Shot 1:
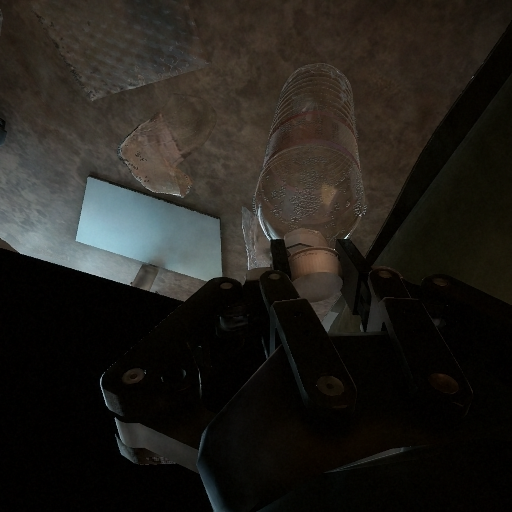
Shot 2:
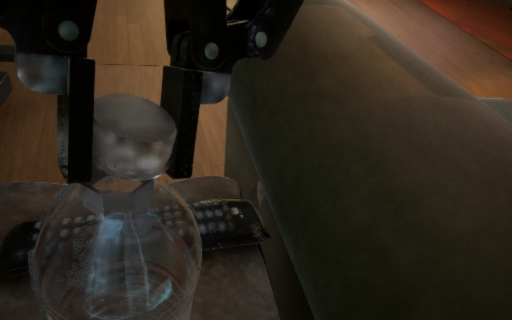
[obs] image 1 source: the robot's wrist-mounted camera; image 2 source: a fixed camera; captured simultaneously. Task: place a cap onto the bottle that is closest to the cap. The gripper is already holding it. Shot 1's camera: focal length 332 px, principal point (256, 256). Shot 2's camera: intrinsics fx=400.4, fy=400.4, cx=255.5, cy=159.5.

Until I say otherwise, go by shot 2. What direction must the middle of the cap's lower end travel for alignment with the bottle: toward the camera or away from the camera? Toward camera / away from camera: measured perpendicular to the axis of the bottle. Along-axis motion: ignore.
Toward
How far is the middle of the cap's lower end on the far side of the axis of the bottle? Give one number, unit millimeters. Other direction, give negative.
3.8
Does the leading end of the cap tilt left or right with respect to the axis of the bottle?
Left
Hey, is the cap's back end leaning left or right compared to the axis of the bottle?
Right
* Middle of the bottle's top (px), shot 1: (302, 259)
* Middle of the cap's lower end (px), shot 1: (310, 265)
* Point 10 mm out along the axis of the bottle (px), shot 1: (300, 274)
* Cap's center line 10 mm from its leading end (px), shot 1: (314, 281)
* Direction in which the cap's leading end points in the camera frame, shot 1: [-0.09, -0.78, 0.62]
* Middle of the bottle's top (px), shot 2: (117, 171)
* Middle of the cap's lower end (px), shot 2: (127, 150)
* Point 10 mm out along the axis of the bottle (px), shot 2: (115, 148)
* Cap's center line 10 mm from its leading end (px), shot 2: (134, 127)
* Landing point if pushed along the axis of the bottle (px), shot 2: (128, 163)
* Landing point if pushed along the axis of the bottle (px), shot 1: (311, 256)
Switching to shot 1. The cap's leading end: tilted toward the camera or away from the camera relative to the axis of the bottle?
Toward
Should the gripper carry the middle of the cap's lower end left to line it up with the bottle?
Yes
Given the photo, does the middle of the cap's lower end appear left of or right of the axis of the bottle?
Right
